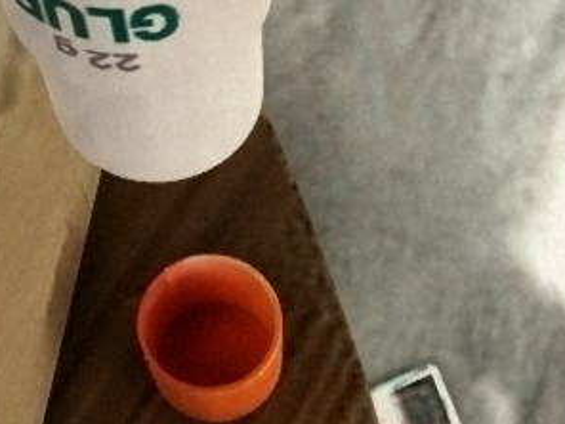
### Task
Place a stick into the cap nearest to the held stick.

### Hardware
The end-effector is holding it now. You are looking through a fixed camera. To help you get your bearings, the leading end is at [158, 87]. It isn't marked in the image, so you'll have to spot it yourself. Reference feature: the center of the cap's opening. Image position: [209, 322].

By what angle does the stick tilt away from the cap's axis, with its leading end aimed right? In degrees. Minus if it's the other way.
-1
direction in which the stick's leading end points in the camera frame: [-0.02, 0.27, 0.96]
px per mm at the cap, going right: 5.5
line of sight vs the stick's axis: 33°
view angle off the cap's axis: 18°
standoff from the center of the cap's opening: 86.8 mm
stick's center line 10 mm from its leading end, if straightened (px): [148, 40]
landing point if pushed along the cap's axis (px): [207, 322]
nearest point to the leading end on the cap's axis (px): [161, 88]
